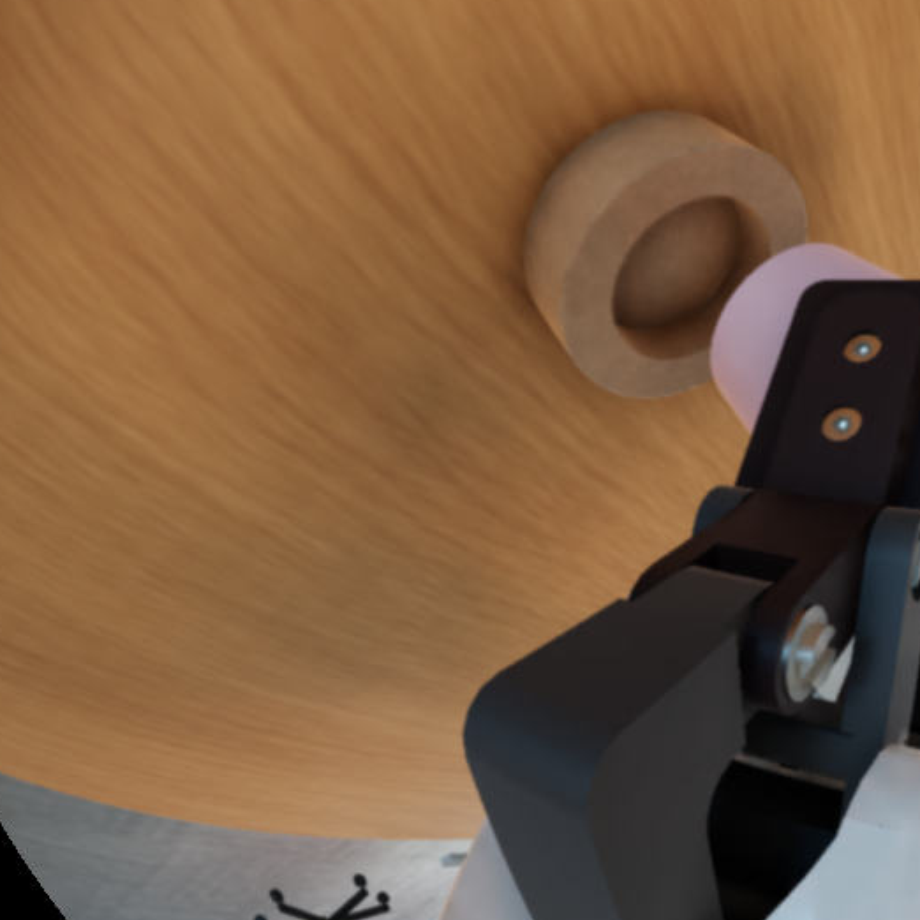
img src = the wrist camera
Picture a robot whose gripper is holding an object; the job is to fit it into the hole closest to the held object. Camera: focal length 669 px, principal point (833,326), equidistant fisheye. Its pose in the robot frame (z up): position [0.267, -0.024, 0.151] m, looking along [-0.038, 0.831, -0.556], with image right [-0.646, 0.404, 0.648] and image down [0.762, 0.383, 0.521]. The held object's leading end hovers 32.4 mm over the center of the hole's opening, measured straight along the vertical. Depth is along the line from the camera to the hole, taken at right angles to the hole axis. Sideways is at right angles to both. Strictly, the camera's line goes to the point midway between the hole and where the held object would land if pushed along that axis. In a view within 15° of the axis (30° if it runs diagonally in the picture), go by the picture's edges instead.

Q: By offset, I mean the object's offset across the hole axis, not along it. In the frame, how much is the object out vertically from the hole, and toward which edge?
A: 6.9 mm, toward the top edge
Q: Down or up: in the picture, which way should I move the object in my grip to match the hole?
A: down
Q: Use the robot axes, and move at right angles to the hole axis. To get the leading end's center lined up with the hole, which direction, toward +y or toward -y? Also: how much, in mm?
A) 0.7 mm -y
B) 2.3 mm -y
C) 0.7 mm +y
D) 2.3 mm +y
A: B
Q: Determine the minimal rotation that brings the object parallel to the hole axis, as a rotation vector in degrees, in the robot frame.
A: [-6, 0, 0]
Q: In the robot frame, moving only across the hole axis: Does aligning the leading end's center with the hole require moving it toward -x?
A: no
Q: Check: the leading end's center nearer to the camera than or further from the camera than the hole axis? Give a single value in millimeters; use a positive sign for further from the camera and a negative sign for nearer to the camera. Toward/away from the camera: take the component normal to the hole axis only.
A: 2.1
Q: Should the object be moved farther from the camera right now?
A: No
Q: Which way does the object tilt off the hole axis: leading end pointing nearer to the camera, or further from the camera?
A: further
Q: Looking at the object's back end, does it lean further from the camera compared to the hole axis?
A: no
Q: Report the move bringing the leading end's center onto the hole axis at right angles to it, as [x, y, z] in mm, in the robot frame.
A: [6.9, -2.3, 0.0]
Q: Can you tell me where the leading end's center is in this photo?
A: (793,330)
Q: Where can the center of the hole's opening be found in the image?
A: (695,281)
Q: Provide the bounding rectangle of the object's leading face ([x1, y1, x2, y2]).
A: [710, 243, 867, 410]
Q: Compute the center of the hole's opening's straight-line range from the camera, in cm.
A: 17.4 cm
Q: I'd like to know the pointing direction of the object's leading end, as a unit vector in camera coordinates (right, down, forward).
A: [-0.61, -0.48, 0.63]
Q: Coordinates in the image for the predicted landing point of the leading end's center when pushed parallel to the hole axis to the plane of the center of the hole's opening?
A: (717,265)
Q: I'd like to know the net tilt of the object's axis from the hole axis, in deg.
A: 6°
